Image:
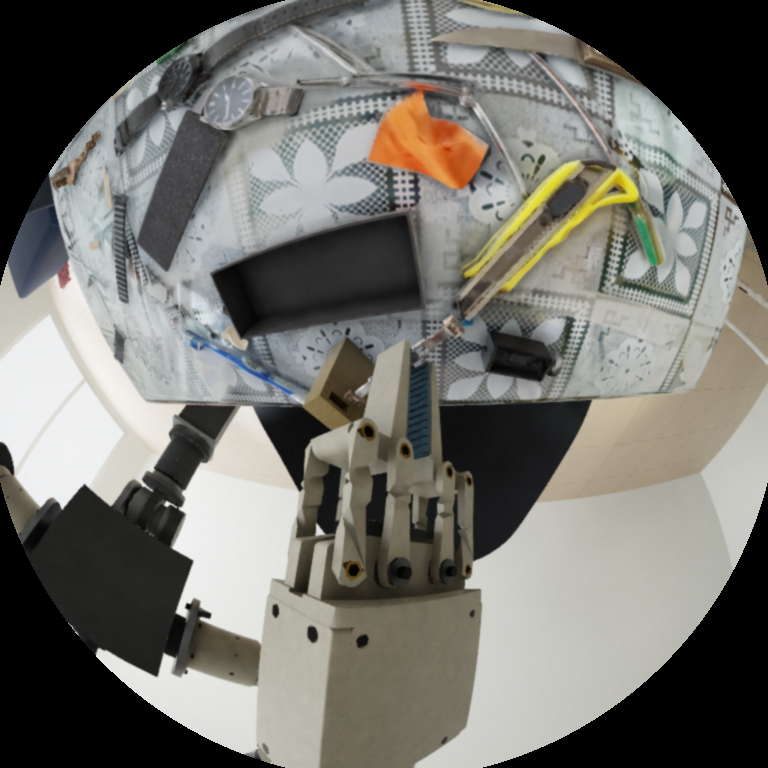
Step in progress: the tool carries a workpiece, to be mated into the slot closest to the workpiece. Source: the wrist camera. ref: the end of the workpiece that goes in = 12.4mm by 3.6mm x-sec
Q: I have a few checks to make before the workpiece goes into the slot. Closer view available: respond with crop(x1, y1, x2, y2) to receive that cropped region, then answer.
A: crop(290, 350, 390, 450)
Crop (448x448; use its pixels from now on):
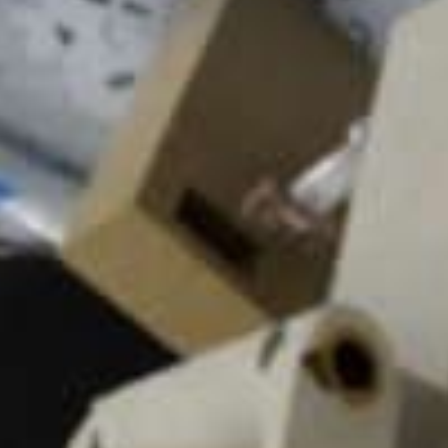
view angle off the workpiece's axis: 55°

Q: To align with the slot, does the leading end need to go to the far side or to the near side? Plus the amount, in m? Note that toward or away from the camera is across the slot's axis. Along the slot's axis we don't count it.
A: far side, 0.0018 m

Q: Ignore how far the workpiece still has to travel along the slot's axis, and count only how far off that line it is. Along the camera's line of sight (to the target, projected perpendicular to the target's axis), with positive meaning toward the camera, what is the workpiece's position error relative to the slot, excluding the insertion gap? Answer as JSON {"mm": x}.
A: {"mm": 1.8}
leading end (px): (276, 225)

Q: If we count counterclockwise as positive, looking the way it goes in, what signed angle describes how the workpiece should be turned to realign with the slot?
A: -13°

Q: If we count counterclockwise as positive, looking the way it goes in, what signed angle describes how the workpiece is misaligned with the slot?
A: 13°
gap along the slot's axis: 0.0115 m
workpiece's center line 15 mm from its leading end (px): (349, 172)

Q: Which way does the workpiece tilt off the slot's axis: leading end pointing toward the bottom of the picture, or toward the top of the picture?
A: down

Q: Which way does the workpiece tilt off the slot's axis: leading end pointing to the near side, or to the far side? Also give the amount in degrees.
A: near side, 3°

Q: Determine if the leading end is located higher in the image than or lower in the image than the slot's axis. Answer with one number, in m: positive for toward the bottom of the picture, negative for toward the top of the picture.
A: 0.0032

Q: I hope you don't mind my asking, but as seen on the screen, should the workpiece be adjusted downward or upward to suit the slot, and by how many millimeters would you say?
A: Upward, 3.2 mm
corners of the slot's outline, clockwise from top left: (186, 182), (262, 248), (250, 283), (172, 216)
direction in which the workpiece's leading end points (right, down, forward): [-0.73, 0.51, 0.46]
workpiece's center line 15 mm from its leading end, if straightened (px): (352, 182)
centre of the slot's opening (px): (218, 233)
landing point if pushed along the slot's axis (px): (222, 255)
